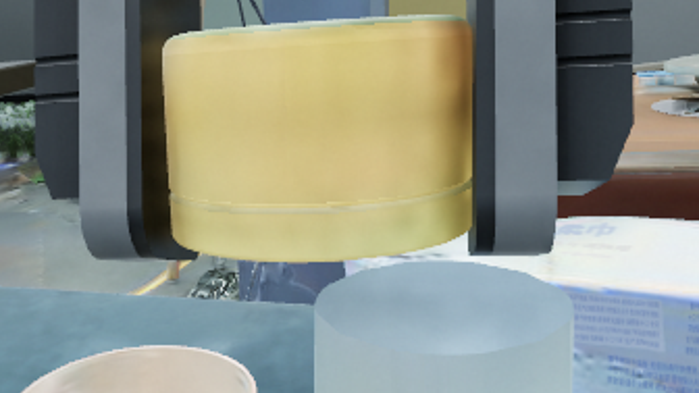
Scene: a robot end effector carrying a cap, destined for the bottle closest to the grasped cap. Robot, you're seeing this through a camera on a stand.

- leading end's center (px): x=319, y=226
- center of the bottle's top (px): x=439, y=300
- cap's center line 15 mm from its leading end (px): x=314, y=86
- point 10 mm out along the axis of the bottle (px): x=438, y=212
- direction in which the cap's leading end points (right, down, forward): [0.06, 0.97, 0.22]
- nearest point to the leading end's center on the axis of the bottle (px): x=438, y=222
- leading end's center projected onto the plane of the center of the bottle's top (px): x=323, y=302

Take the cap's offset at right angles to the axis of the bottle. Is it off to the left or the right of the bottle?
left

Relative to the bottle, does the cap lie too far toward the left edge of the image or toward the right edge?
It lies too far toward the left edge.

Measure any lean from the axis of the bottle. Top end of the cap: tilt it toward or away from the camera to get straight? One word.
toward
